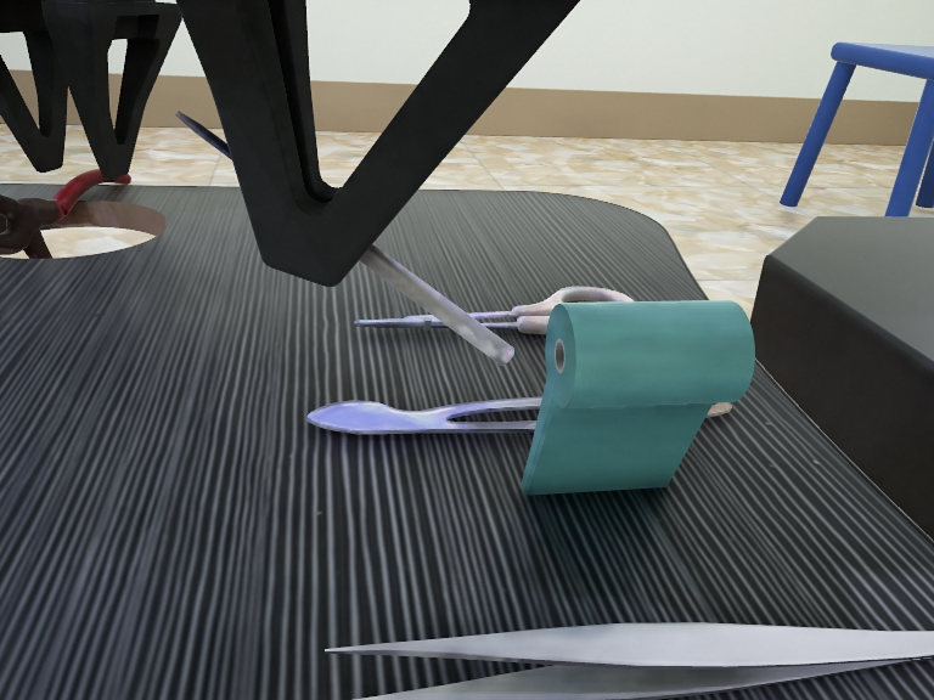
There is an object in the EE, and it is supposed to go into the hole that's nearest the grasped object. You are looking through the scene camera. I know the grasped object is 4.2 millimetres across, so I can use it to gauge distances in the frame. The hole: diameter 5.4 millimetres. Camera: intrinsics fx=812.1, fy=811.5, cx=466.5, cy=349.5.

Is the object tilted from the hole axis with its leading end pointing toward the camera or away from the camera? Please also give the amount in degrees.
away, 5°

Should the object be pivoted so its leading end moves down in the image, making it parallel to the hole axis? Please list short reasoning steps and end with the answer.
Leading end at (509, 358)
50 mm back along its center line: (290, 196)
If it were straight, that would be at (238, 365)
The difference has a component of 166.0 px up in the image
At about 5.58 px/mm, that's 166.0 / 5.58 = 29.7 mm
Its back end leans asin(29.7 / 50) = 36° that way, so its leading end points down in the image
Final answer: no

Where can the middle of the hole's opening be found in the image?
(559, 355)

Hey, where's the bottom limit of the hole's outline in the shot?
(560, 370)

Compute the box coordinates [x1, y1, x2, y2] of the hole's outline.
[555, 341, 564, 370]

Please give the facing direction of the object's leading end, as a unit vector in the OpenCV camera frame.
[0.79, 0.58, 0.21]

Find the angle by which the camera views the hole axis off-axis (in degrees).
73°

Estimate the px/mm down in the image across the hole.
5.3

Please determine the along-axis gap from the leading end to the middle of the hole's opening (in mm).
9.4 mm

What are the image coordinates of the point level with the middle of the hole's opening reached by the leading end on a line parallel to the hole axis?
(556, 356)
